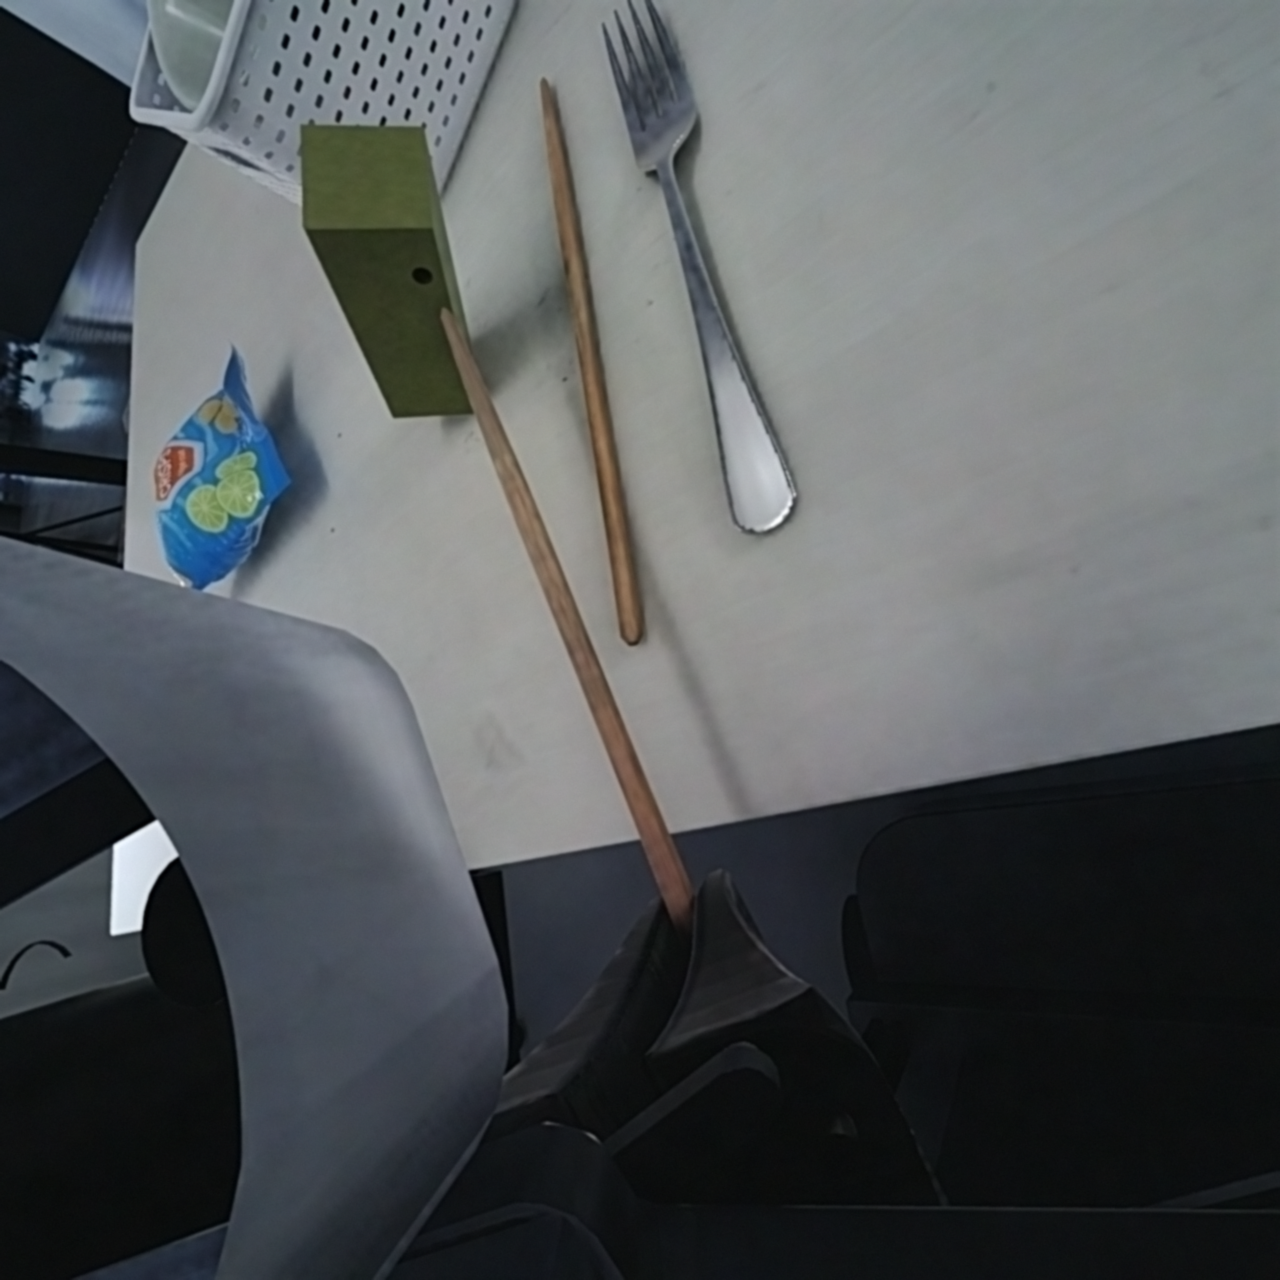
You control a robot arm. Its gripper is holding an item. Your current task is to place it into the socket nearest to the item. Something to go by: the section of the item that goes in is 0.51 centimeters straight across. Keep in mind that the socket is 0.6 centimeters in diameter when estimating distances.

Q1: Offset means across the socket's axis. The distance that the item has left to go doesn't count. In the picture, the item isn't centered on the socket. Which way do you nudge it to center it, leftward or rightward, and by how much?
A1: Leftward, 5.6 mm
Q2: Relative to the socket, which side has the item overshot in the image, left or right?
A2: Right
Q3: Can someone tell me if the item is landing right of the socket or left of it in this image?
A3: It's landing right of it.
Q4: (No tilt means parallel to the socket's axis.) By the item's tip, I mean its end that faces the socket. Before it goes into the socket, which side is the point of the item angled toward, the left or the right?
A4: It's angled toward the left.
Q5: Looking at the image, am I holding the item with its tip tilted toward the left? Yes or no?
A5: Yes
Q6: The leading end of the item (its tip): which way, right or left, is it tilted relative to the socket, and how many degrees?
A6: Left, 12°
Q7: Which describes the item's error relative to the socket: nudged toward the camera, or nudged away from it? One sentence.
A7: It's nudged away from the camera.
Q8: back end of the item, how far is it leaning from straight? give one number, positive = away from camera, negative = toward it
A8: -9°
